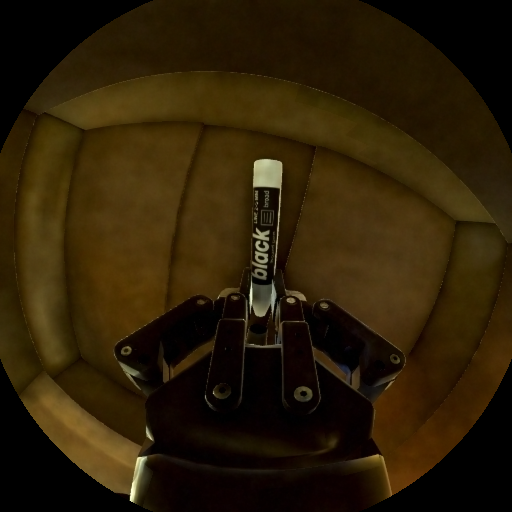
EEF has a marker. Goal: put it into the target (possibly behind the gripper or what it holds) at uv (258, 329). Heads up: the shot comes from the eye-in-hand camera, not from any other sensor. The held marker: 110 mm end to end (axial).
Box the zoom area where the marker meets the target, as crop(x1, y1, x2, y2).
crop(190, 250, 300, 360)
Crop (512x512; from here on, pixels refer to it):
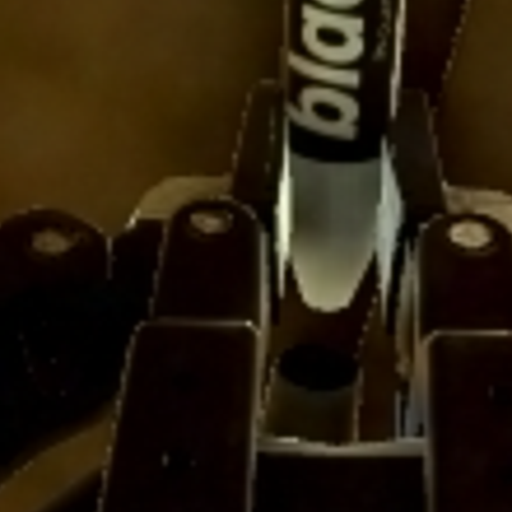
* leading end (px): (327, 297)
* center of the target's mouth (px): (317, 368)
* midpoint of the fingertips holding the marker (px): (335, 130)
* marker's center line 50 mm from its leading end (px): (344, 5)
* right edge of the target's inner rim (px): (359, 373)
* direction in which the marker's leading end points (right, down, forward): [-0.04, 0.96, 0.26]
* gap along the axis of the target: 14.4 mm
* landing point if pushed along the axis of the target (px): (316, 368)
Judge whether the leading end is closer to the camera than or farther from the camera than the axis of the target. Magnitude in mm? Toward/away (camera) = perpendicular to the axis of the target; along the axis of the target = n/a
closer, 0.2 mm
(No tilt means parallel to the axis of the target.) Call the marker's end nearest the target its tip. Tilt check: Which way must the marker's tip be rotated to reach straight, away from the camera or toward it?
The tip must be rotated 5.5° toward the camera.
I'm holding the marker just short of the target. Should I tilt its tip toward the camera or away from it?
Toward the camera.
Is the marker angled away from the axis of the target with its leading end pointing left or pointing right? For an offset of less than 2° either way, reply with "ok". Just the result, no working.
right
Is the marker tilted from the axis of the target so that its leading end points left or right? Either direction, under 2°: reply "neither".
right
